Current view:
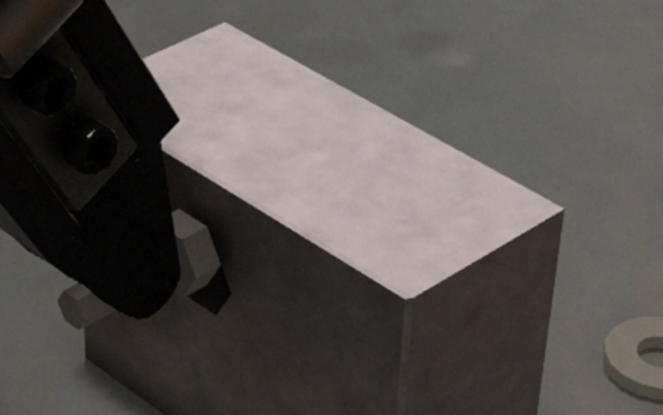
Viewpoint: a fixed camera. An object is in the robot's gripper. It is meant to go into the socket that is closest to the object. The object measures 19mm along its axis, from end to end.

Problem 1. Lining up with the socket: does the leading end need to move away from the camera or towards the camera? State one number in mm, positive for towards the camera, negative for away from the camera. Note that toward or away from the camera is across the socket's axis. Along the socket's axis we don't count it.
-3.2
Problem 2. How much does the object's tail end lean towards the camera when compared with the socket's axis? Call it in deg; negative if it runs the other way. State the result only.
0
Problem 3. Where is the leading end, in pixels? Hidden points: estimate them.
(193, 247)
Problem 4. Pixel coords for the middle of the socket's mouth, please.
(200, 274)
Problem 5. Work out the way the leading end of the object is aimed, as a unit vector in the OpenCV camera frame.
[0.72, -0.43, 0.55]
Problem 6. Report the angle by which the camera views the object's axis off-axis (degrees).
57
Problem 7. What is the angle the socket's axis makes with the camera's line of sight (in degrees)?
57
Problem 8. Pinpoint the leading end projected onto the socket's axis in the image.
(193, 278)
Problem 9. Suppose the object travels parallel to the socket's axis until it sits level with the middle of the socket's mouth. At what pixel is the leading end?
(200, 243)
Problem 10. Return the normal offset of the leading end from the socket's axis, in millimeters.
4.6
